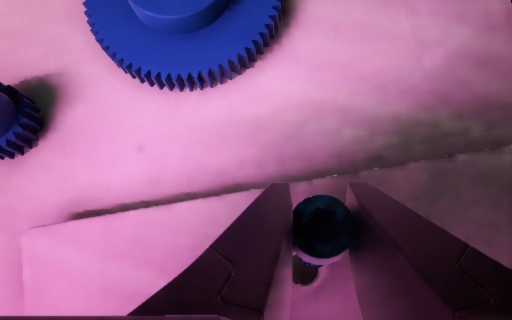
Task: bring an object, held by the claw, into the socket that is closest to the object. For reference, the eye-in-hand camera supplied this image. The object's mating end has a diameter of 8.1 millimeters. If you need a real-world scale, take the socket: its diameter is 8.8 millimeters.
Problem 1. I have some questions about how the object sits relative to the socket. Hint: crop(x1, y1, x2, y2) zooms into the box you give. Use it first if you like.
crop(250, 200, 360, 310)
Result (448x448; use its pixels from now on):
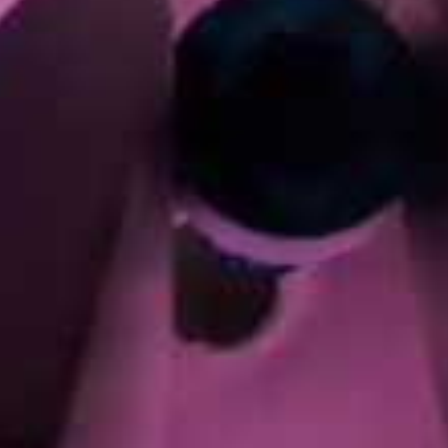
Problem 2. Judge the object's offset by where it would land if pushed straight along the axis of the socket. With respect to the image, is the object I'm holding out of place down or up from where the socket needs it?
up
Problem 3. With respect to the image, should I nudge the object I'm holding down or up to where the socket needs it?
down
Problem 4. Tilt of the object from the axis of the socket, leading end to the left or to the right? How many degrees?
Left, 1 degree
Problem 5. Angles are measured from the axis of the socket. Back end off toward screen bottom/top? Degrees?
Toward screen top, 7°
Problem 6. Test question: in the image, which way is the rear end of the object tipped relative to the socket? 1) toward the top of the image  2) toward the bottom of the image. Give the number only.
1
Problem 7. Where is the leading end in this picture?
(261, 208)
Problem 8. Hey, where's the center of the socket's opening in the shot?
(217, 276)
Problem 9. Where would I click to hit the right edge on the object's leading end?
(330, 208)
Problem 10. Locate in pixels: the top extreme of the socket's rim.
(216, 205)
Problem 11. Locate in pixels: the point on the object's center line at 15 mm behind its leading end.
(276, 159)
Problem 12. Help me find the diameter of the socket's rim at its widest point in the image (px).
143 px
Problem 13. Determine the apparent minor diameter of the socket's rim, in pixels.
138 px
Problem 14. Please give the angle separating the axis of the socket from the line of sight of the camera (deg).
1 degree
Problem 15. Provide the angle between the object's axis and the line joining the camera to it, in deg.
11 degrees
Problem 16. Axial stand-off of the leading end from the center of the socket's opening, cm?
Hard to tell when looking along the axis: roughly 0.60 to 2.10 cm. A look from the side would settle it.
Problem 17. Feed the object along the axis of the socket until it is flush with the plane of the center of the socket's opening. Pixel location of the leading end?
(256, 215)
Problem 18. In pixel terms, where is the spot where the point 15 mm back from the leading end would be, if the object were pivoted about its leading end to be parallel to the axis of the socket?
(271, 196)
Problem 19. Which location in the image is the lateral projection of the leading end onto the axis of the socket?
(220, 274)
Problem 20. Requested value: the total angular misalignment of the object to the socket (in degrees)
8 degrees
